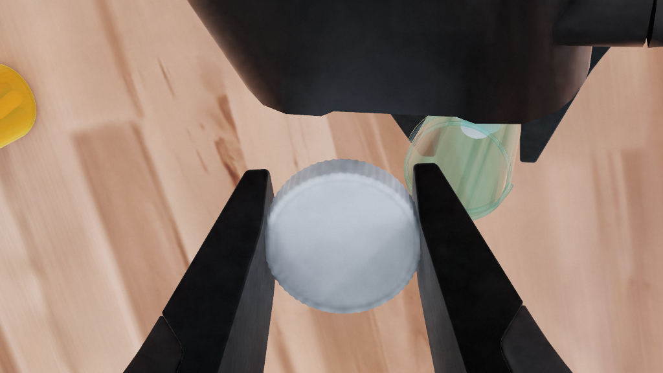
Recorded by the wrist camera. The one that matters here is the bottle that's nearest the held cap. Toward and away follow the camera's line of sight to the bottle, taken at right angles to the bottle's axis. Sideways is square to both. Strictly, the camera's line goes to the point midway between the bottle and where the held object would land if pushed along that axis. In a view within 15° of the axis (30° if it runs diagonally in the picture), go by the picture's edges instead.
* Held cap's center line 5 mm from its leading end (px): [342, 242]
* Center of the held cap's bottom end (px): [343, 229]
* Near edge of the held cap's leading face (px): [372, 162]
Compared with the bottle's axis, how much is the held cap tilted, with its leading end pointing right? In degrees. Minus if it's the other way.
-13
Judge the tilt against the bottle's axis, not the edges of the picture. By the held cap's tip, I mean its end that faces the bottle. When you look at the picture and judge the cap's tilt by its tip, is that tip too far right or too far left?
The tip is too far left.
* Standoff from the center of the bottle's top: 38 mm
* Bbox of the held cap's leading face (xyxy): [267, 157, 420, 295]
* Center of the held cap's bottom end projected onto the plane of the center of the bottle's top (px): [388, 155]
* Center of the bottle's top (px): [456, 173]
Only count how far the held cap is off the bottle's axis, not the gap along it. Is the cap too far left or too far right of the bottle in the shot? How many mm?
Left, 14 mm
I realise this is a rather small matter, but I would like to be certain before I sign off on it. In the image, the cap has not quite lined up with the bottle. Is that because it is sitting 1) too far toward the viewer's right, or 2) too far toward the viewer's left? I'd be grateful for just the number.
2
